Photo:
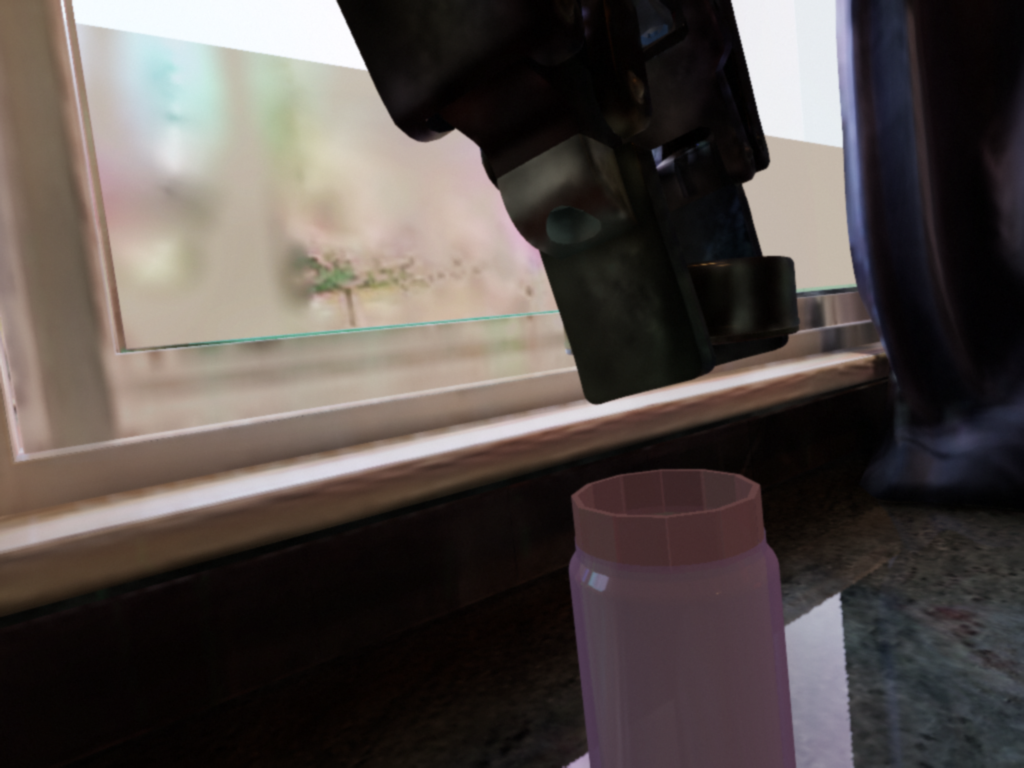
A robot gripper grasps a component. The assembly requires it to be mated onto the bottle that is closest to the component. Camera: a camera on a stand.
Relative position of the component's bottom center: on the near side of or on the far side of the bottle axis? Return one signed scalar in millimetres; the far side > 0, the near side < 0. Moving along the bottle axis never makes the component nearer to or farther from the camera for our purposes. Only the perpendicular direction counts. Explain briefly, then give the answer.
Bottom at (677, 343), bottle at (662, 490)
Gap along the axis ≈ 30.6 mm
Pushed straight on, it lands at (691, 493)
Its miss has a component of 4.6 px to the near side
Scale that way ≈ 1.27 px/mm
Offset = 4.6 / 1.27 = 3.6 mm
Answer: -3.6

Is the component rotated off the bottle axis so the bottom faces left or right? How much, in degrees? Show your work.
Bottom at (677, 343)
10 mm back along its center line: (673, 292)
If it were straight, that would be at (672, 292)
The difference has a component of 0.3 px right
At about 5.22 px/mm, that's 0.3 / 5.22 = 0.1 mm
Its rear end leans asin(0.1 / 10) = 1° that way, so its bottom points left
Answer: 1 deg left

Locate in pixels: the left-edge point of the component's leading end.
(566, 354)

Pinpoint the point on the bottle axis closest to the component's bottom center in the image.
(648, 345)
